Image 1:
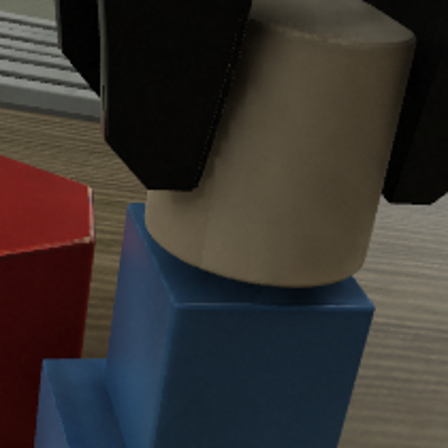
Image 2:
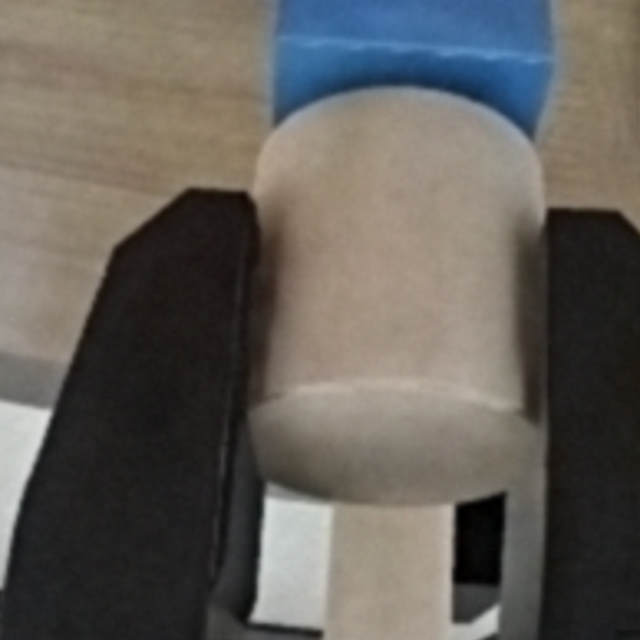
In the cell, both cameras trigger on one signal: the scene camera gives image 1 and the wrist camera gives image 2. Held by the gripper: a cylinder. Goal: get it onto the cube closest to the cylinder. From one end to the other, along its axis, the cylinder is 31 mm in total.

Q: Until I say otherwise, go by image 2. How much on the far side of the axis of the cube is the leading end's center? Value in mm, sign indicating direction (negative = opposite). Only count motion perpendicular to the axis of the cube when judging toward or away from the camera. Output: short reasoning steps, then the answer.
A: Image 2: leading end at [399, 175], cube at [402, 140]
Image 1: leading end at [257, 238], cube at [249, 252]
Let g be the gap along the axis, d the offset away from image 2's camera, and s the offset to the right in image 2
s ≈ -0.2 mm
In image 2 it looks 3.7 mm out along the axis: 0.8 g + 0.59 d = 3.7
In image 1 it looks 2.0 mm out along the axis: 0.9 g - 0.39 d + 0.19 s = 2.0
Solving: g = 3.1 mm, d = 2.0 mm
Answer: 2.0
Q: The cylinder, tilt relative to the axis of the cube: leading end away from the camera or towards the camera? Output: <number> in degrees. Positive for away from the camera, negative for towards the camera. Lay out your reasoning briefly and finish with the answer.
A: Leading end at [399, 175]
30 mm back along its center line: [387, 449]
If it were straight, that would be at [388, 453]
The difference has a component of 3.8 px towards the camera
At about 3.87 px/mm, that's 3.8 / 3.87 = 1.0 mm
Its tail end leans asin(1.0 / 30) = 2° that way, so its leading end points away from the camera
Answer: 2
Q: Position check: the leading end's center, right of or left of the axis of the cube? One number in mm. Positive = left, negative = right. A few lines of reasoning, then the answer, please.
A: Leading end at [399, 175], cube at [402, 140]
Gap along the axis ≈ 3.1 mm
Pushed straight on, it lands at [400, 151]
Its miss has a component of 2.1 px left
Scale that way ≈ 9.66 px/mm
Offset = 2.1 / 9.66 = 0.2 mm
Answer: 0.2
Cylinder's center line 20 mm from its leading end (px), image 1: [283, 91]
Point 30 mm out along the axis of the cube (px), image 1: [292, 32]
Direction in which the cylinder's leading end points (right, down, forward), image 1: [-0.24, 0.86, 0.46]
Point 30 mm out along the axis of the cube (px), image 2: [393, 413]
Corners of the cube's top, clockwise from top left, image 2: [269, 37], [561, 59], [509, 222], [270, 205]
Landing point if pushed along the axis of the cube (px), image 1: [252, 259]
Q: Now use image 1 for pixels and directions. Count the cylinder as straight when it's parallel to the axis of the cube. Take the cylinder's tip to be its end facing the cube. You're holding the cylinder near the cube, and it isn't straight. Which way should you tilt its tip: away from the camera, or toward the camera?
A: away
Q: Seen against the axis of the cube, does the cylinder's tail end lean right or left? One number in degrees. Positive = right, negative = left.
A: -1
